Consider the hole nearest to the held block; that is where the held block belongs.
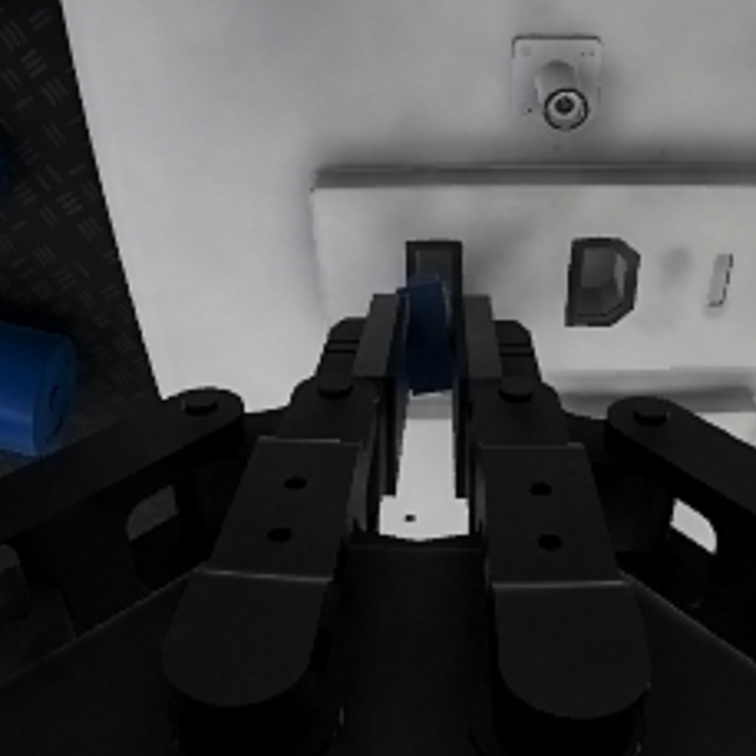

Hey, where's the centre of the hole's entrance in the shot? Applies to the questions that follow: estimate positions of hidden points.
[434, 287]

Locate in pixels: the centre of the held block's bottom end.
[431, 314]

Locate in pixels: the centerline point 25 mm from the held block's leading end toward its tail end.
[429, 366]

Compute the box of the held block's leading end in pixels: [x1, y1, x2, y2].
[406, 271, 456, 356]

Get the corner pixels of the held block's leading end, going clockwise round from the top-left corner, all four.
[406, 277], [437, 271], [456, 350], [426, 356]

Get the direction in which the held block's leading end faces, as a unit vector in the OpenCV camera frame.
[0.04, -0.33, 0.94]

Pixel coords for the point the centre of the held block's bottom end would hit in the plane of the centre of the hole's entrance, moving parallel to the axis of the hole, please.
[432, 287]

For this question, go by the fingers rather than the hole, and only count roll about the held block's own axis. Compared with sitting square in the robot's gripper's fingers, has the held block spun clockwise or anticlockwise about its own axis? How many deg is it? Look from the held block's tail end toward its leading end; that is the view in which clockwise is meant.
anticlockwise, 13°

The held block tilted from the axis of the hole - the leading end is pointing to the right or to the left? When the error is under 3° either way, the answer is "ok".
ok

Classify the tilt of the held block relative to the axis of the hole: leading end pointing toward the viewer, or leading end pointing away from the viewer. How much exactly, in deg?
away, 15°

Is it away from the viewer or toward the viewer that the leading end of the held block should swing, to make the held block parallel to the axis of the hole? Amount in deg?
toward, 15°

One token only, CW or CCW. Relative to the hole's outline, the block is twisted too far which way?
CCW

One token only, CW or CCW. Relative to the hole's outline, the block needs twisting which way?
CW
